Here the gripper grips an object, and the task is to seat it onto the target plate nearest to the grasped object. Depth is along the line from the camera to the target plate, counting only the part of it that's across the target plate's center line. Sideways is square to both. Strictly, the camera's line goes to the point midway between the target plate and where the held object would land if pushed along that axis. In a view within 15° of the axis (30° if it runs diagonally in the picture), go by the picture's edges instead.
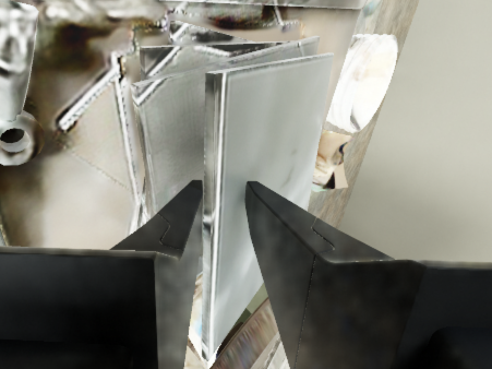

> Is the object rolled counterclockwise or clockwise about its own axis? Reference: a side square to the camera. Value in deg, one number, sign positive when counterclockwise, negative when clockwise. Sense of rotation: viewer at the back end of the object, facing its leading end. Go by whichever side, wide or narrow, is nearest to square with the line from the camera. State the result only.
+30
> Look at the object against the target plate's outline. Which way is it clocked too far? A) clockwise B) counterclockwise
A
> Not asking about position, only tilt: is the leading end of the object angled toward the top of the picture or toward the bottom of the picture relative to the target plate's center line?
Down
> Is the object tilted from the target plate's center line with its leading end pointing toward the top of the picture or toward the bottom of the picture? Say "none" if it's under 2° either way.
Down
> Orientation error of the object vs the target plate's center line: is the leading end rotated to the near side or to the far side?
Near side
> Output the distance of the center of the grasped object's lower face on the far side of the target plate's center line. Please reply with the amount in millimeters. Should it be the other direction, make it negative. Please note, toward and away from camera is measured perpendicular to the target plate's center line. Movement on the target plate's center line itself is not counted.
+0.6
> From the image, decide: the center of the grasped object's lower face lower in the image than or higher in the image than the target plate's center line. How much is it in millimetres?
Lower, 0.2 mm
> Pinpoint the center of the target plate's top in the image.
[247, 164]
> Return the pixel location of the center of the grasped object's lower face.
[274, 179]
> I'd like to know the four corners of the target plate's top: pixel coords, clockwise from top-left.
[133, 85], [322, 35], [296, 198], [168, 299]
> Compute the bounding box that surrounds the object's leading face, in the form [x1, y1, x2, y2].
[200, 52, 327, 356]
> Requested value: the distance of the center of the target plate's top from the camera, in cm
15.9 cm
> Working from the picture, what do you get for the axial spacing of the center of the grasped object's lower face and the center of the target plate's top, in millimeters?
18.5 mm
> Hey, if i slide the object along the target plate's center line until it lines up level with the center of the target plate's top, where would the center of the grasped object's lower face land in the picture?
[247, 165]
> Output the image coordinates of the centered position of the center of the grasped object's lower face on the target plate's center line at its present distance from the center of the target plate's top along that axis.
[274, 179]
